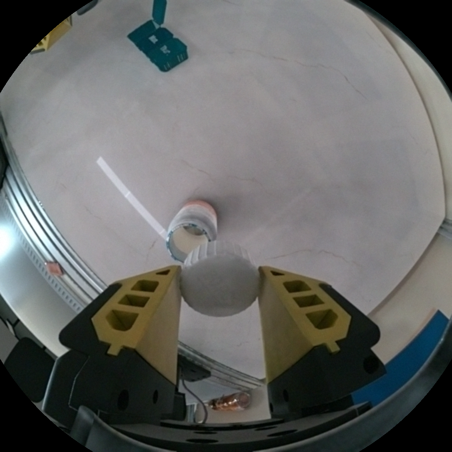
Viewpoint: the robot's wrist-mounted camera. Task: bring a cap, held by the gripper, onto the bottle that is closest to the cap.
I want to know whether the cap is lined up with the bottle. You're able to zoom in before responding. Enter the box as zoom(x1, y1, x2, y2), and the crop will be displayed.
zoom(130, 180, 310, 360)
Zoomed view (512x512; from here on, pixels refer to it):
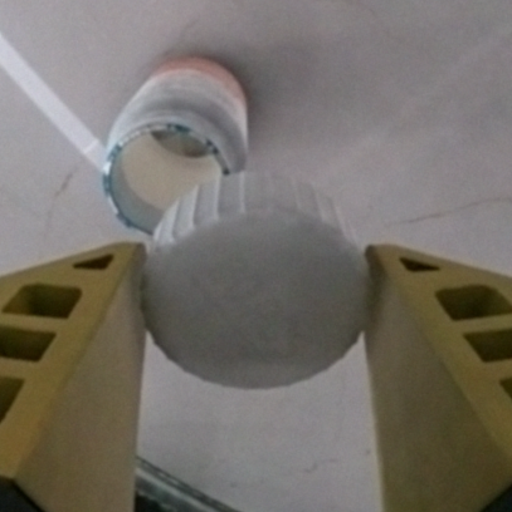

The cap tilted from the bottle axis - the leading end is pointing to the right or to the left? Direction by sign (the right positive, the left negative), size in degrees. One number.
0
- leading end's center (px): [254, 266]
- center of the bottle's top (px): [166, 186]
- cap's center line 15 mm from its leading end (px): [256, 312]
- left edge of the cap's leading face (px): [149, 250]
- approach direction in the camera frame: [-0.05, -0.31, 0.95]
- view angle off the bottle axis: 26°
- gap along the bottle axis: 38.8 mm
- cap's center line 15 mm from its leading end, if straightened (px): [256, 312]
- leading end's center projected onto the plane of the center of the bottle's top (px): [252, 186]
